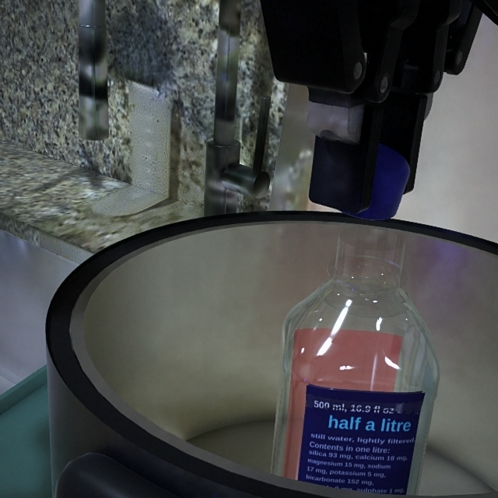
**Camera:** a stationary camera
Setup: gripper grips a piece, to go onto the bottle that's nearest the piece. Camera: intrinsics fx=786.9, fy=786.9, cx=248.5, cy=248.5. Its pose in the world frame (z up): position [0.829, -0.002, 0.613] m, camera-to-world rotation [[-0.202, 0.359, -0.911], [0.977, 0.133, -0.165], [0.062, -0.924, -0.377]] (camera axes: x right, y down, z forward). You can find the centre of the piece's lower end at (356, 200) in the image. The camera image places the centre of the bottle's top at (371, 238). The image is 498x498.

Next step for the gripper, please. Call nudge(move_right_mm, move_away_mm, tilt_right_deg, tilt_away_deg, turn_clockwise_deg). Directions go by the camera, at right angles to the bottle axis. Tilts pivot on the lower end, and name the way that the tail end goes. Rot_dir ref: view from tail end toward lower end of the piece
nudge(7.5, 0.1, -11, 5, 0)
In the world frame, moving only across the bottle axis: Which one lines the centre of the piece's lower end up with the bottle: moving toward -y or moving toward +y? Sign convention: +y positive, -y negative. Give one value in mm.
7.5
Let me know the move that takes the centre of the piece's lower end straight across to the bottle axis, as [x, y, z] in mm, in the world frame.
[-0.3, 7.5, 0.0]
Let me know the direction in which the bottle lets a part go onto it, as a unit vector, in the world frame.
[0.00, 0.00, -1.00]
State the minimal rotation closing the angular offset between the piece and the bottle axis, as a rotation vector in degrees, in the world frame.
[11, -5, 0]
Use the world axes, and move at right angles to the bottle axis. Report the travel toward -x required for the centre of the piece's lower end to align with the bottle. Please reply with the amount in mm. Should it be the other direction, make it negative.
0.3
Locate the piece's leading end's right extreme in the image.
(396, 212)
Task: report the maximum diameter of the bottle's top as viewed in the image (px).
67
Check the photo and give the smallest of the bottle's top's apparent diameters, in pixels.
23
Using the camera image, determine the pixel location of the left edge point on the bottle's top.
(338, 234)
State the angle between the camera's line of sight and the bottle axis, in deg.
69
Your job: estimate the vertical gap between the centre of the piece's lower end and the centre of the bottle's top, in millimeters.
14.4
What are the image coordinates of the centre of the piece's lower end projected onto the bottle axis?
(376, 202)
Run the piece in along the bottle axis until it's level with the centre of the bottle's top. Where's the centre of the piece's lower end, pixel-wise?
(352, 235)
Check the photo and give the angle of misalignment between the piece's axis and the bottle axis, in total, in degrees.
12
